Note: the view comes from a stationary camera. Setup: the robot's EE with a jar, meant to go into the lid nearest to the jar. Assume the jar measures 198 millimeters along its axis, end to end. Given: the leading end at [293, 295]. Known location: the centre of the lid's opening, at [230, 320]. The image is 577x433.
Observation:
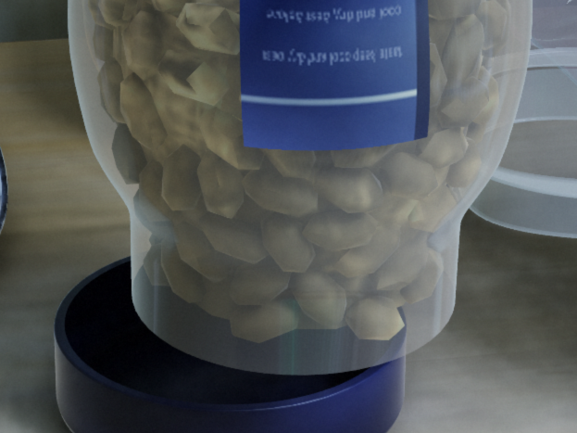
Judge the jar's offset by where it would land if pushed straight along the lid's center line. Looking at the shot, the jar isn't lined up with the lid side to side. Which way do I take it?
Left

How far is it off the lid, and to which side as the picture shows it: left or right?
11.8 mm to the right

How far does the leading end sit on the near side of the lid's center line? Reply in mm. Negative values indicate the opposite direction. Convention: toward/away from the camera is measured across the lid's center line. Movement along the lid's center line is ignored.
-5.8

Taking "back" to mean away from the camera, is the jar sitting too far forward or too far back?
too far back
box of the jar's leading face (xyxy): [132, 221, 454, 375]
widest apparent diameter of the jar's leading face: 322 px
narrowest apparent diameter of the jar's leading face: 154 px
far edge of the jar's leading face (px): [292, 221]
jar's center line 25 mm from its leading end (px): [294, 176]
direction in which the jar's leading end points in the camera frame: [-0.02, 0.87, 0.49]
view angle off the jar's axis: 61.4°
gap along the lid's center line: 2.3 mm
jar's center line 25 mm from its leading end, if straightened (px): [295, 176]
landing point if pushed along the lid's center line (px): [293, 305]
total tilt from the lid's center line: 0.2°
